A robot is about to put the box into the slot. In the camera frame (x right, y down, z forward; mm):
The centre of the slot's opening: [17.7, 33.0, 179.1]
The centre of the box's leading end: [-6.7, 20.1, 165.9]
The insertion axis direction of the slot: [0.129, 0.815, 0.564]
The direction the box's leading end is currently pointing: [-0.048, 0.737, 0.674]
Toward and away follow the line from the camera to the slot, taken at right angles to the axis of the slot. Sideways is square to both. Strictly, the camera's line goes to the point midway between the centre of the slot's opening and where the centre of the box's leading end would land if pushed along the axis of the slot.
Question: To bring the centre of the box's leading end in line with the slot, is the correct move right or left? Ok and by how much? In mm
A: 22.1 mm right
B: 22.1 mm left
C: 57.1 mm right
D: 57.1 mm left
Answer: A
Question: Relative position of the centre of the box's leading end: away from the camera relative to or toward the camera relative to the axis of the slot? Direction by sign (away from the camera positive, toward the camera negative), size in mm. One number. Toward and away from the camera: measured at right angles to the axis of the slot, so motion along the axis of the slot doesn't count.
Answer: -1.8
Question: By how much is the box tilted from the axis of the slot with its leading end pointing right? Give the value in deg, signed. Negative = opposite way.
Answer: -9
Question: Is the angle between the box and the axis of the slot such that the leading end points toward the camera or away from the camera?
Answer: away
